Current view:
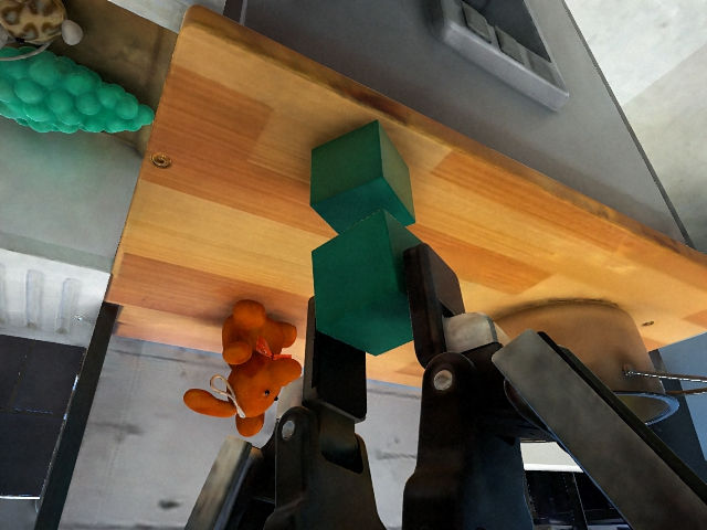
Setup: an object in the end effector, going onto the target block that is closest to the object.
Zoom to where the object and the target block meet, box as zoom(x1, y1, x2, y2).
zoom(200, 70, 540, 410)
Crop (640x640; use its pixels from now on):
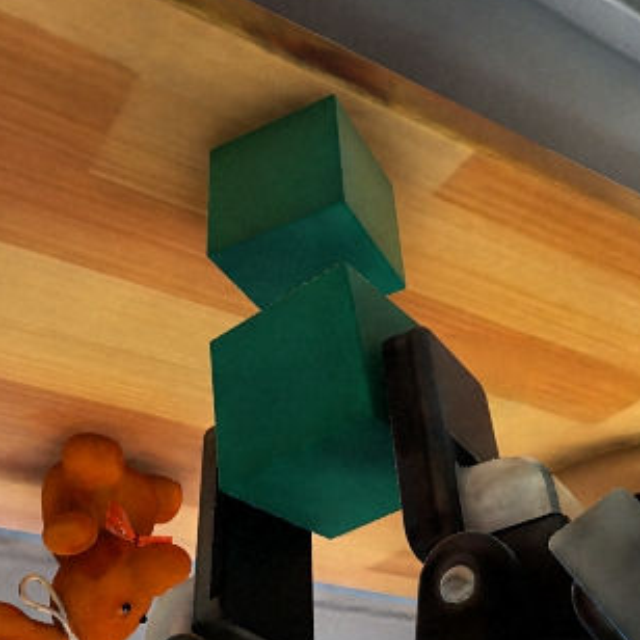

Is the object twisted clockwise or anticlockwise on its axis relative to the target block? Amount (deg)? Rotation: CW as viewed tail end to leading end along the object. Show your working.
Across its leading end, its midline runs from [261, 374] to [393, 300]
Matched to the target block, that would run from [254, 368] to [399, 307]
So it's rolled about 9° anticlockwise
So: Anticlockwise, 9°

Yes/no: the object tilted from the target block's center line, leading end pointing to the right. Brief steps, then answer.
Leading end at [324, 338]
20 mm back along its center line: [340, 436]
If it were straight, that would be at [331, 439]
The difference has a component of 9.8 px to the right
At about 6.16 px/mm, that's 9.8 / 6.16 = 1.6 mm
Its tail end leans asin(1.6 / 20) = 5° that way, so its leading end points to the left
So: No

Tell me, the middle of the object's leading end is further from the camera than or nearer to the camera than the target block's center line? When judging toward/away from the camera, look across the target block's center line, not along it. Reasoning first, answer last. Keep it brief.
Leading end at [324, 338], target block at [309, 273]
Gap along the axis ≈ 20.0 mm
Pushed straight on, it lands at [318, 251]
Its miss has a component of 21.8 px nearer to the camera
Scale that way ≈ 3.35 px/mm
Offset = 21.8 / 3.35 = 6.5 mm
So: Nearer

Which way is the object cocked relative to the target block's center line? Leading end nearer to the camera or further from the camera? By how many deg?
Further, 3°

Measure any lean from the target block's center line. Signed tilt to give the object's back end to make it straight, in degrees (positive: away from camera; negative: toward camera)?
+3°

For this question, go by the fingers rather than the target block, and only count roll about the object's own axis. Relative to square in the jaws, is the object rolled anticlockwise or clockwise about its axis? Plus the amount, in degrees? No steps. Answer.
Anticlockwise, 1°

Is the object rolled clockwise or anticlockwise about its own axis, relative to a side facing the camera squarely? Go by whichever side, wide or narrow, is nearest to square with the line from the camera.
Anticlockwise
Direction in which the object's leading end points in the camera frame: [-0.11, -0.81, 0.58]
